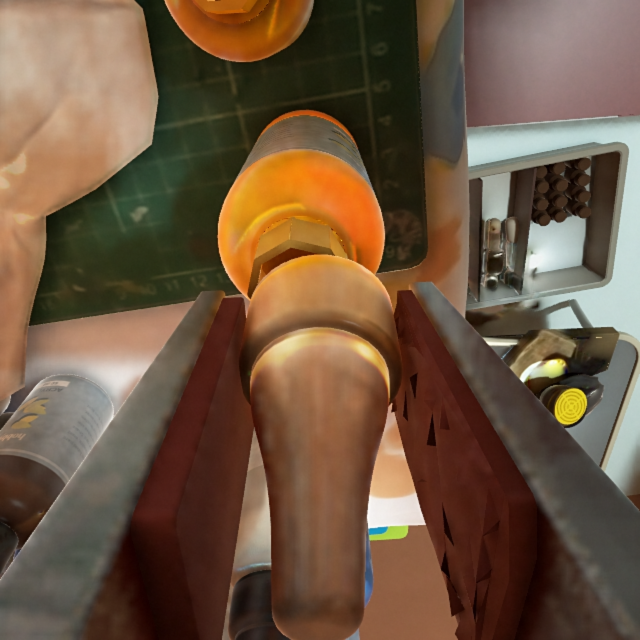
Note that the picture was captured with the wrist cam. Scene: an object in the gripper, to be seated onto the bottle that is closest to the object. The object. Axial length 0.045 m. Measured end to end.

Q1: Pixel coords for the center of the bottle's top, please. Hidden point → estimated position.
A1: (298, 288)
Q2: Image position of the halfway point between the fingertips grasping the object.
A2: (319, 354)
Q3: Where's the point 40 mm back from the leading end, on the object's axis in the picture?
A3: (319, 571)
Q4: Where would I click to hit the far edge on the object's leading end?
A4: (318, 371)
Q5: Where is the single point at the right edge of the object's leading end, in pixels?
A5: (391, 319)
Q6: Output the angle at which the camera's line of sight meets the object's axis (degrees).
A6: 35.1°
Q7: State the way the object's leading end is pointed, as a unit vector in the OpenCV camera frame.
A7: [0.00, -0.58, 0.82]
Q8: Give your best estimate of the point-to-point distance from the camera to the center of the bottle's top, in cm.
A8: 8.1 cm
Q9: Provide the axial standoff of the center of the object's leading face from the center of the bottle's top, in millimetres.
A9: 7.3 mm
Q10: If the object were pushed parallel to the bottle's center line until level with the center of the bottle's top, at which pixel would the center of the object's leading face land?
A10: (320, 295)
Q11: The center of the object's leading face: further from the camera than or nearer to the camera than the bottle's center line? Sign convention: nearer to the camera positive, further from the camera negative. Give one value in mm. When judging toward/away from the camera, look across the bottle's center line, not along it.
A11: -1.4
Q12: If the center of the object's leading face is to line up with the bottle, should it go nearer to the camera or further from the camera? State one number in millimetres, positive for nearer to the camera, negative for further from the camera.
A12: 1.4
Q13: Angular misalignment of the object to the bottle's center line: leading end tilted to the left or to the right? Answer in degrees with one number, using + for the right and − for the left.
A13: 0.6
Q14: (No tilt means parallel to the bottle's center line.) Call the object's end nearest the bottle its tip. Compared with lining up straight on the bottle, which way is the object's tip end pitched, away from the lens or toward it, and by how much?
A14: Toward the lens, 4.5°
